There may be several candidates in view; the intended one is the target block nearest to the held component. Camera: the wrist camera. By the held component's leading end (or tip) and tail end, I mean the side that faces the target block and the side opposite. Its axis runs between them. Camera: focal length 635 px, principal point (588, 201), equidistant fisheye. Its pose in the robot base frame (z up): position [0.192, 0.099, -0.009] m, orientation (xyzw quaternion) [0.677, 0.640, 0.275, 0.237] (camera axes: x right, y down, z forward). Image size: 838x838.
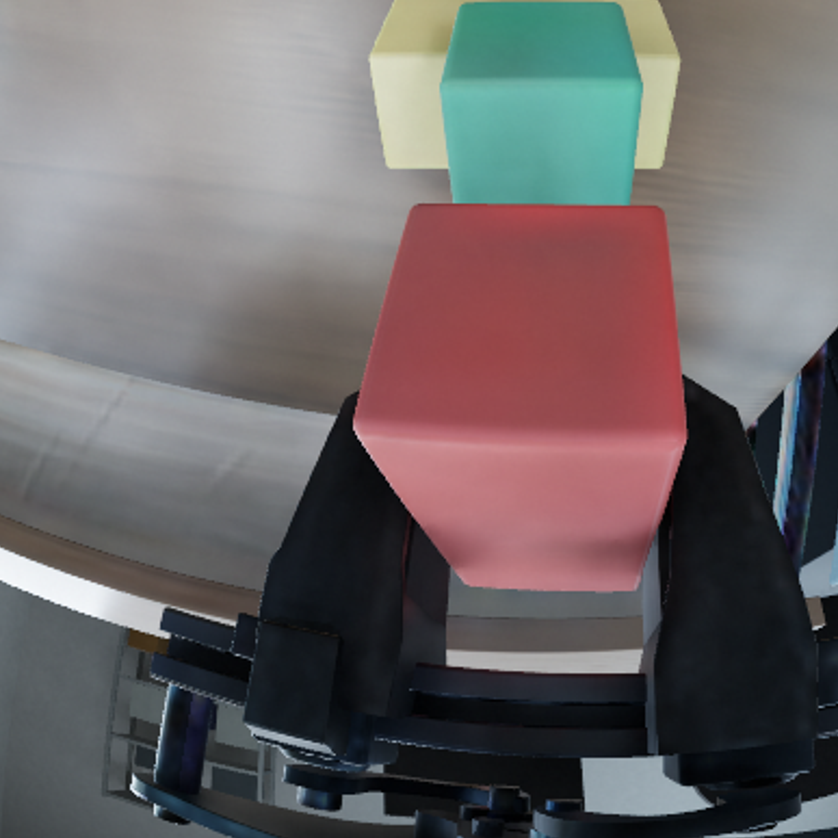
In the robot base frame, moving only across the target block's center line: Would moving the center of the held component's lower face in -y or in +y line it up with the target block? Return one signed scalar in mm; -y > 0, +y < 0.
0.4
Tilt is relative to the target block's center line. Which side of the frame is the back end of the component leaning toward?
Left
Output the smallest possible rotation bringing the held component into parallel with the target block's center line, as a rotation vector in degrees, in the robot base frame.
[-5, -1, 0]
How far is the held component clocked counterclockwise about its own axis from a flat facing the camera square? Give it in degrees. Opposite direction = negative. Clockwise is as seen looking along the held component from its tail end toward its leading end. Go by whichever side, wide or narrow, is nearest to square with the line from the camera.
5
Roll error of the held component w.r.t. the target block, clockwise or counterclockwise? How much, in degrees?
3° counterclockwise
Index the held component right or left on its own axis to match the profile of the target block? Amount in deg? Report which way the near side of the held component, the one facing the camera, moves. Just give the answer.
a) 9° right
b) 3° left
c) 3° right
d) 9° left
c
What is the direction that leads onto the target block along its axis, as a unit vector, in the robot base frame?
[0.00, 0.00, -1.00]
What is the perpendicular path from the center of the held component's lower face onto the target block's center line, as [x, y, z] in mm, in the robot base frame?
[0.0, -0.4, 0.0]
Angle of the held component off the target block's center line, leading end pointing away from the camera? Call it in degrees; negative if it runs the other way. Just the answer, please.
-1
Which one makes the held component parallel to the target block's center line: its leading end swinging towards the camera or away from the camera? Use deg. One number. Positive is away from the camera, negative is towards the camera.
1
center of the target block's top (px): (542, 234)
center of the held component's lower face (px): (547, 350)
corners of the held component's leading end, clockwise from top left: (408, 197), (666, 199), (634, 440), (478, 436)
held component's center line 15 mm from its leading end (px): (542, 442)
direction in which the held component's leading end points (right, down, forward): [0.01, -0.68, 0.73]
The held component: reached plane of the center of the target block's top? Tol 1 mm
no
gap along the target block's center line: 24.4 mm
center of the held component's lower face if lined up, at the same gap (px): (545, 351)
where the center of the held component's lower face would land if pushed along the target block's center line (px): (544, 234)
